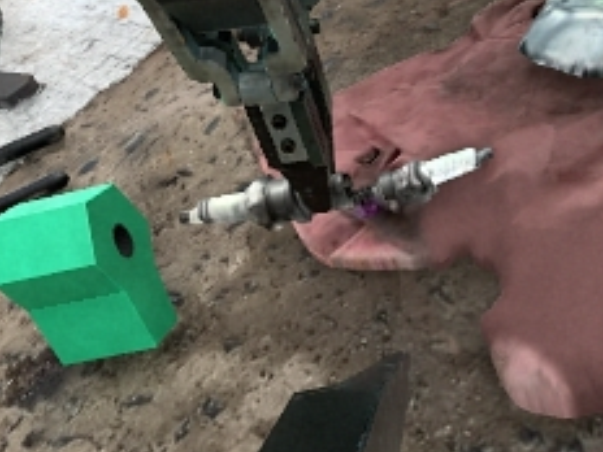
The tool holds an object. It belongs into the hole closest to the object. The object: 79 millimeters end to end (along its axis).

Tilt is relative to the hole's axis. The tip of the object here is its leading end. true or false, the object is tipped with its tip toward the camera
false

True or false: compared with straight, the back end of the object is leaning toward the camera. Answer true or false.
true

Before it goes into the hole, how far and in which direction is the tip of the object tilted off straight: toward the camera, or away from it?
10.8° away from the camera

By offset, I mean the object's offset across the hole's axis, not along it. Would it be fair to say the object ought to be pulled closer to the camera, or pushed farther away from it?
pushed

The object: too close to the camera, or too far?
Too close

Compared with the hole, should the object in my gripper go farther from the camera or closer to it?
It should go farther from the camera.

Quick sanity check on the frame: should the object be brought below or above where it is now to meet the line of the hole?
Below
